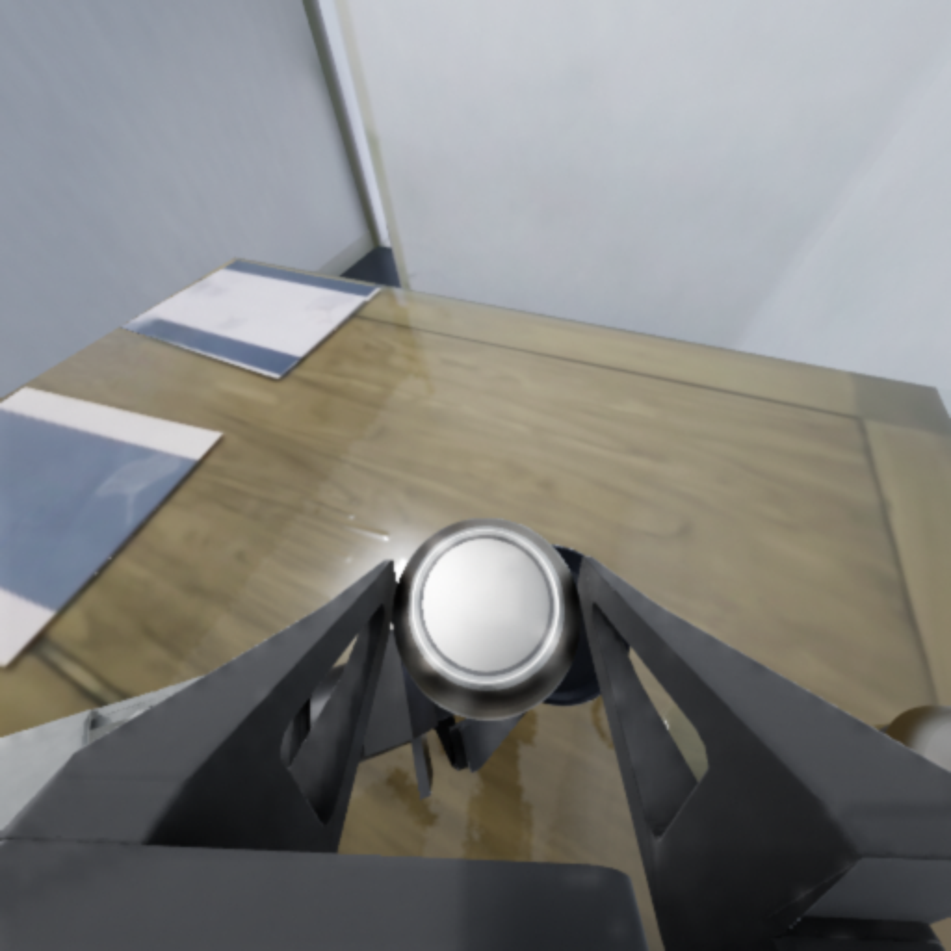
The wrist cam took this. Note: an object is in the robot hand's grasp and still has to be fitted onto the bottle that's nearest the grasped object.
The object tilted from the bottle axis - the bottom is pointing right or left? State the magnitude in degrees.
1° left
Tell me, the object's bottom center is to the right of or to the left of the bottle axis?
left
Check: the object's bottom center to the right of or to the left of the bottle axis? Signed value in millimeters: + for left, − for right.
26
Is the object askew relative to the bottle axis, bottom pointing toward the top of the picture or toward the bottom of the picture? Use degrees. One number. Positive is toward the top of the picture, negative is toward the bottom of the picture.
-1
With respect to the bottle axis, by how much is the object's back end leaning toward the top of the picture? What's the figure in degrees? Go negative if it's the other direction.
1
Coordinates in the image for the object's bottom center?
(485, 606)
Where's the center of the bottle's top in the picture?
(553, 614)
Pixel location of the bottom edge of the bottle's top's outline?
(564, 707)
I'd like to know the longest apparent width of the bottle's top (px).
168
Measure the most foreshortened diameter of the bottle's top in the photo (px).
146
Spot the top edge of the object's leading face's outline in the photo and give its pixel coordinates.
(484, 523)
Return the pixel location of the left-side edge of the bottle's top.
(478, 615)
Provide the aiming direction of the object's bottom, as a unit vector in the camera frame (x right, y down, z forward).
[0.04, 0.56, 0.83]
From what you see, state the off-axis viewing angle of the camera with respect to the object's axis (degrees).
12
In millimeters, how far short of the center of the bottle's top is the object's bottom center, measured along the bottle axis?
Hard to tell from nearly end-on: probably 6 to 21 mm. A side view would help.
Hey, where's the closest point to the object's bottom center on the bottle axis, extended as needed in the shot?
(560, 605)
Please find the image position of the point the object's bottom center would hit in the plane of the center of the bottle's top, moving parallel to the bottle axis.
(487, 615)
